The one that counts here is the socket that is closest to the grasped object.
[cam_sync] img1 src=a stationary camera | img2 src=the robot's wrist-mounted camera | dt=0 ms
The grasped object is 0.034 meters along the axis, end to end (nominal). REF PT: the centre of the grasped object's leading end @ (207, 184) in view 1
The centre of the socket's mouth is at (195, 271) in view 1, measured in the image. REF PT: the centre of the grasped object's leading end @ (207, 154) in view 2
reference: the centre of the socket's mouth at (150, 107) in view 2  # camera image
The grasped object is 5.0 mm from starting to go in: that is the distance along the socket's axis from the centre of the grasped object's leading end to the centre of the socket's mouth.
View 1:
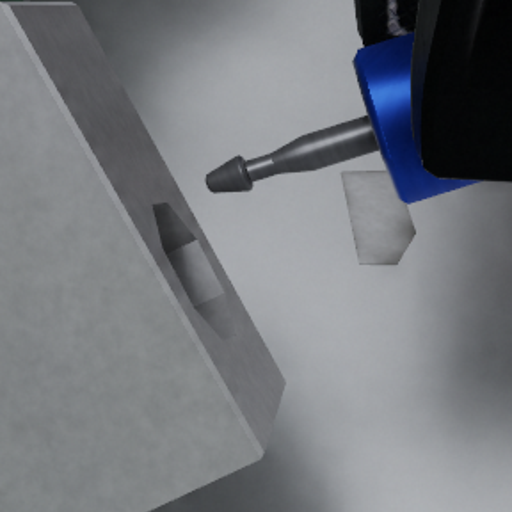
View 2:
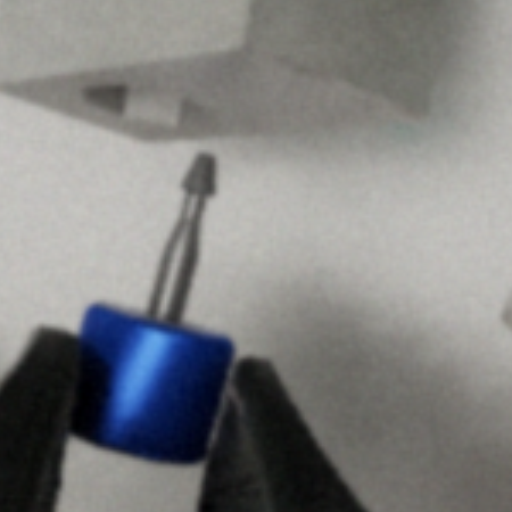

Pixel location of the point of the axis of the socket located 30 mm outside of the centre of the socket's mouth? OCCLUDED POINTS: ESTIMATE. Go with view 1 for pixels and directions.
(443, 155)
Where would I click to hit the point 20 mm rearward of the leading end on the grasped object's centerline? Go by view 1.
(381, 130)
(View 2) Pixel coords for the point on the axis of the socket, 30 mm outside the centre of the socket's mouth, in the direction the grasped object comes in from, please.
(101, 357)
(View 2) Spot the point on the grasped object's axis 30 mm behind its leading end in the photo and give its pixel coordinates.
(139, 406)
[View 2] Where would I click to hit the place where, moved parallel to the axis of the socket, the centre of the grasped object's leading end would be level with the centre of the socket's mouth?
(215, 111)
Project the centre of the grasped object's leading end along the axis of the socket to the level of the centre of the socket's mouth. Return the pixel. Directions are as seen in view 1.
(166, 204)
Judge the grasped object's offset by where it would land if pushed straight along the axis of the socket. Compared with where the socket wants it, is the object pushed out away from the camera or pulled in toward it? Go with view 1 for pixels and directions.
Pushed out
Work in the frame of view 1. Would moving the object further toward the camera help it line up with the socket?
Yes
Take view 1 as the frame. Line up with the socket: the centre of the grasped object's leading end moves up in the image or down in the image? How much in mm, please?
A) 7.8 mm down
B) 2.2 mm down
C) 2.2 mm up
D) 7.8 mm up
A
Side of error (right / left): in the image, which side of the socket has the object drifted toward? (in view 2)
Right
